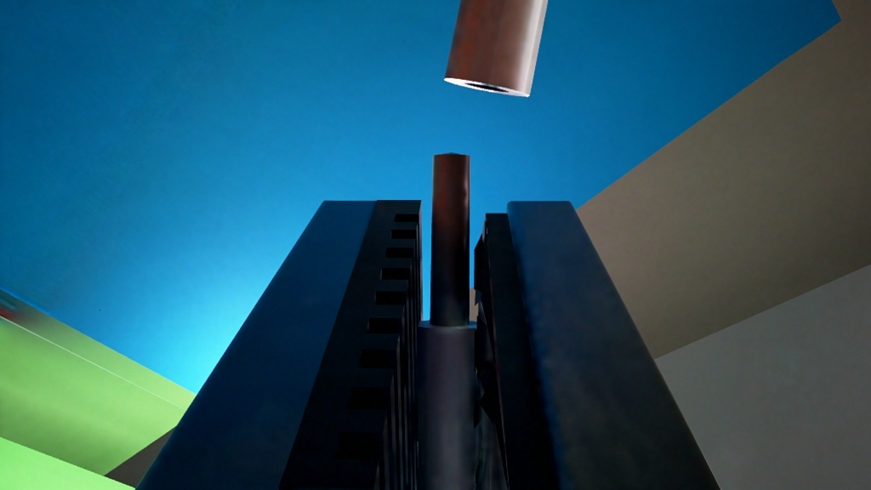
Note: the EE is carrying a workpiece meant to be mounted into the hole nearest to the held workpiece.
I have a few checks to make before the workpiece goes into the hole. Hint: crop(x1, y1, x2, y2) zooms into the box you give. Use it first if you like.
crop(150, 10, 630, 490)
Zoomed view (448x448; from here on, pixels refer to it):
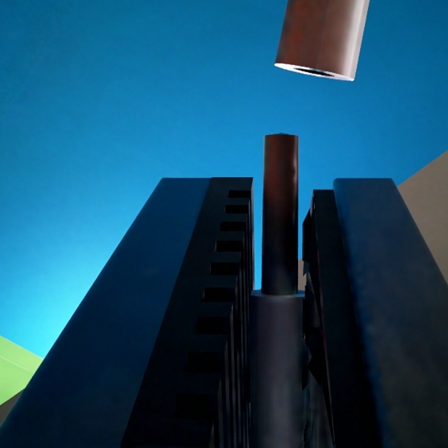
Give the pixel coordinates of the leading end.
[281, 132]
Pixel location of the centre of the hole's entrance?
[314, 70]
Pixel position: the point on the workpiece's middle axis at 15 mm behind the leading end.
[279, 295]
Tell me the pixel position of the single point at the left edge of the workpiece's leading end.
[263, 132]
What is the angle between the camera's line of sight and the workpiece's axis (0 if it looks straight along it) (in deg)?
85
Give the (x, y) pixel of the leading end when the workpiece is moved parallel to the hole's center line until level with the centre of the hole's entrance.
[294, 78]
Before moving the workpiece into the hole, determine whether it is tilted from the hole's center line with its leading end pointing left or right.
Left
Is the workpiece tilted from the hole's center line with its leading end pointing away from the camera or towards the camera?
Away
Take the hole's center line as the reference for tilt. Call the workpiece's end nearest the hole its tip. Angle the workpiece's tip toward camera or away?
toward
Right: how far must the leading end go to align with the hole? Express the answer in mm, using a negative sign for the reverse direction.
1.5
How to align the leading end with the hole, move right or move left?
Right
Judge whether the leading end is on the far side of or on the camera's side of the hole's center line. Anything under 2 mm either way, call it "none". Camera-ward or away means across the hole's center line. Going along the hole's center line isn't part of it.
Far side
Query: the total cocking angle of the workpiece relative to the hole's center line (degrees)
14
